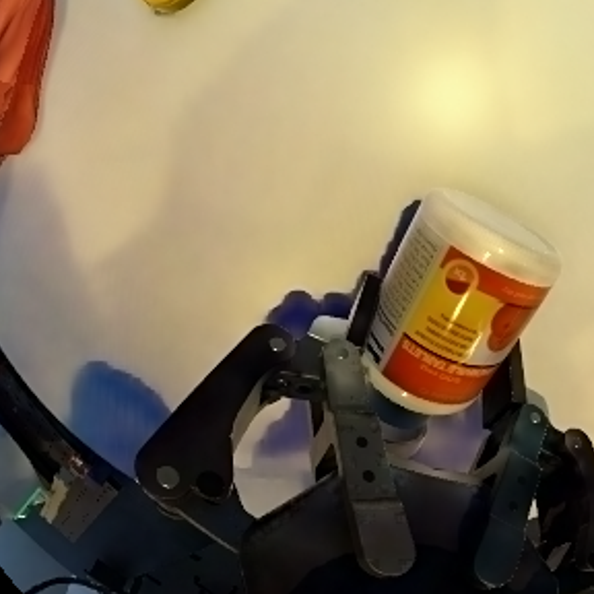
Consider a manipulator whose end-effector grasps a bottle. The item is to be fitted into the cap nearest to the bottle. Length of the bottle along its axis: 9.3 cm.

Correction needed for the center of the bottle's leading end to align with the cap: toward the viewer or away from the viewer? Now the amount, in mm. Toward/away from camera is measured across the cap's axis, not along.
Away, 9.7 mm

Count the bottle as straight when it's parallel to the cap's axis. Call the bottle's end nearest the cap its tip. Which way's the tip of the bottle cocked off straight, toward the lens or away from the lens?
Away

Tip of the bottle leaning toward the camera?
No

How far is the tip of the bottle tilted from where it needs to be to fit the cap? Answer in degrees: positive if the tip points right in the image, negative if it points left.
-8°

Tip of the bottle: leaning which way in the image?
Left

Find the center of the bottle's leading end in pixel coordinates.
(396, 399)

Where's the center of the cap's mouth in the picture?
(389, 416)

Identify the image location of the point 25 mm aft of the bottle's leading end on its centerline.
(419, 361)

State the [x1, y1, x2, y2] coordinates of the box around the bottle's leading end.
[359, 372, 430, 429]

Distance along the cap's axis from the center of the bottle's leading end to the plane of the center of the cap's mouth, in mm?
18.1 mm

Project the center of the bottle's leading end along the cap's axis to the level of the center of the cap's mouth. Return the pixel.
(385, 427)
